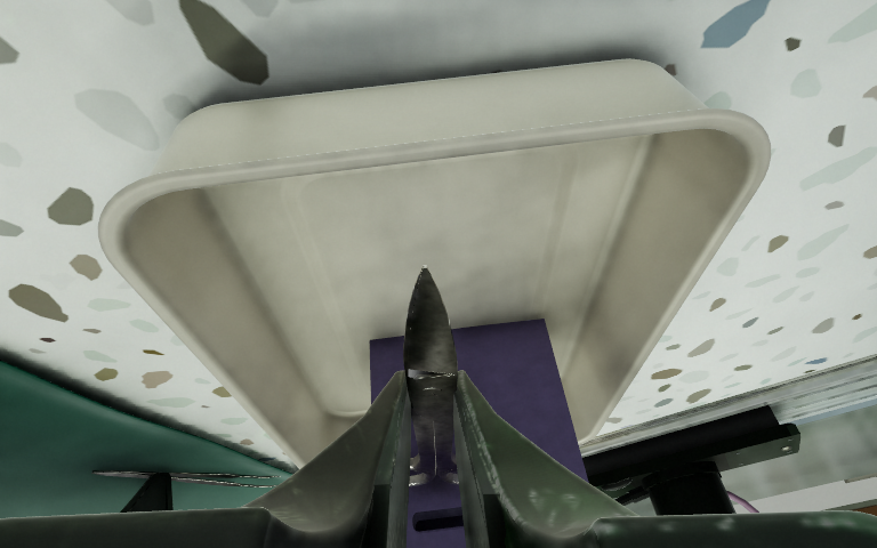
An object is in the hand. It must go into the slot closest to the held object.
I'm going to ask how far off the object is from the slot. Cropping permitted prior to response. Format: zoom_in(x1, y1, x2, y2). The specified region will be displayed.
zoom_in(250, 108, 690, 548)
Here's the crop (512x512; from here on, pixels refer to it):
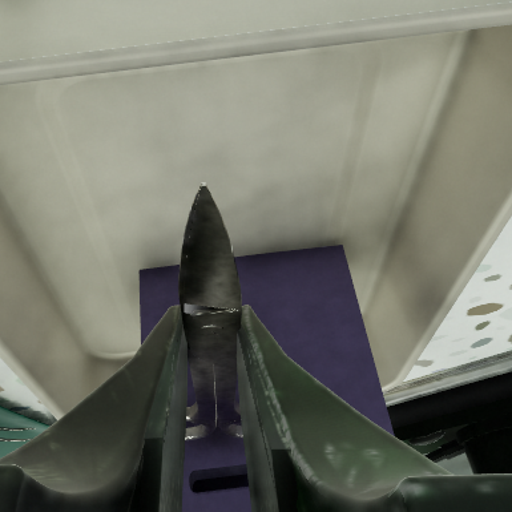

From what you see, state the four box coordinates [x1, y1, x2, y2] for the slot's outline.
[188, 450, 365, 493]

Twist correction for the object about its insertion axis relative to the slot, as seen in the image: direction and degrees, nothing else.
counterclockwise 5°

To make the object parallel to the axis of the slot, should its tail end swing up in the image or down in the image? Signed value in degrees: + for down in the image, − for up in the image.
0

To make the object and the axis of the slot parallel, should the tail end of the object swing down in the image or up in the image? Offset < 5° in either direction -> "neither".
neither

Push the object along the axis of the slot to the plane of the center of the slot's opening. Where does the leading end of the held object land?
(218, 437)

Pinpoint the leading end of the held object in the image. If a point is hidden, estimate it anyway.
(217, 435)

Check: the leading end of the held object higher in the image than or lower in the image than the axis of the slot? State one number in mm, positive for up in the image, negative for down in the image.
11

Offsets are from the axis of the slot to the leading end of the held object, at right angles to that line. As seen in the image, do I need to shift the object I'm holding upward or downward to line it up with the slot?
downward

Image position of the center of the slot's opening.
(276, 471)

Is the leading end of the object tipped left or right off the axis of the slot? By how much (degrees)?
left, 1°

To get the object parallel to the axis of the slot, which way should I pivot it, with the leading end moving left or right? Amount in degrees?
right, 1°

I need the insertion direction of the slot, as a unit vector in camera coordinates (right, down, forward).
[0.04, 0.59, 0.80]

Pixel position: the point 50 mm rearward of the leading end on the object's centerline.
(215, 386)

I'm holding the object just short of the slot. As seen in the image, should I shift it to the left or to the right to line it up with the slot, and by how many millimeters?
To the right, 19 mm

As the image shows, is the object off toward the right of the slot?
No

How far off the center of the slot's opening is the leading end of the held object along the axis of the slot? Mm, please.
Can't tell exactly when looking along the axis: about 0 to 6 mm. A side view would help.

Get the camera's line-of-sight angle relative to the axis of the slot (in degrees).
11°

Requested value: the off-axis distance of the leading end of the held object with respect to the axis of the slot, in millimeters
22 mm
